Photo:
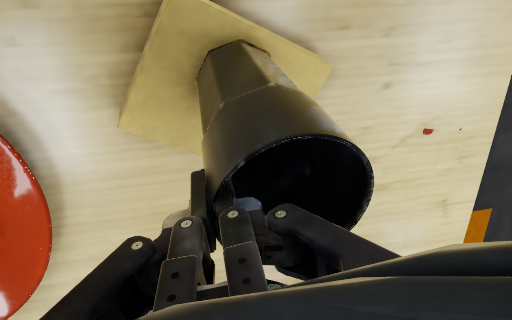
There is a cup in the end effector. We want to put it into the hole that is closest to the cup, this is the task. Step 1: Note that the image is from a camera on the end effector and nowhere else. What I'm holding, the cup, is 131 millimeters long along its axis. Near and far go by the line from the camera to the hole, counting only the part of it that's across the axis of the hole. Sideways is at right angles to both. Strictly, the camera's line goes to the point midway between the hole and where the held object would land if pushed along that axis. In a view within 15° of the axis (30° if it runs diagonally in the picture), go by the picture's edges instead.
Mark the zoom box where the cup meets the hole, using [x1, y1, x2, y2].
[120, 30, 380, 290]
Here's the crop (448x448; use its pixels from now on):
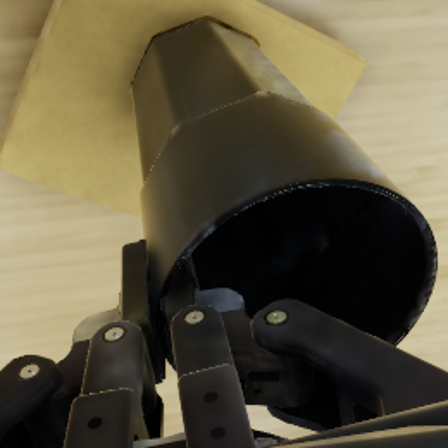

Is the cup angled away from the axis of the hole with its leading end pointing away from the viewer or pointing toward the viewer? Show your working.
If it were straight, the cup would be seen about 20° from end-on
It's seen about 28° from end-on
Its back end leans 28 - 20 = 8° away from the viewer, so its leading end points toward the viewer
So: toward

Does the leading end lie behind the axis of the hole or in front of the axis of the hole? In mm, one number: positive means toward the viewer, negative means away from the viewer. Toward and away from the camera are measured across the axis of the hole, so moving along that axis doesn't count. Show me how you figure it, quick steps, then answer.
Leading end at [198, 84], hole at [202, 89]
Gap along the axis ≈ 4.3 mm
Pushed straight in, it lands at [197, 81]
Its miss has a component of 9.4 px toward the viewer
Scale that way ≈ 2.35 px/mm
Offset = 9.4 / 2.35 = 4.0 mm
So: 4.0

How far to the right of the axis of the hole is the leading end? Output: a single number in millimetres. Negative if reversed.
-0.4

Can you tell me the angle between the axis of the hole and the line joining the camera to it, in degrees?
21°

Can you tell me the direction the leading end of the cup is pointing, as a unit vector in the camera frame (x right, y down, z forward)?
[-0.24, -0.58, 0.78]

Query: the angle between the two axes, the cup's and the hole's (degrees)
8°
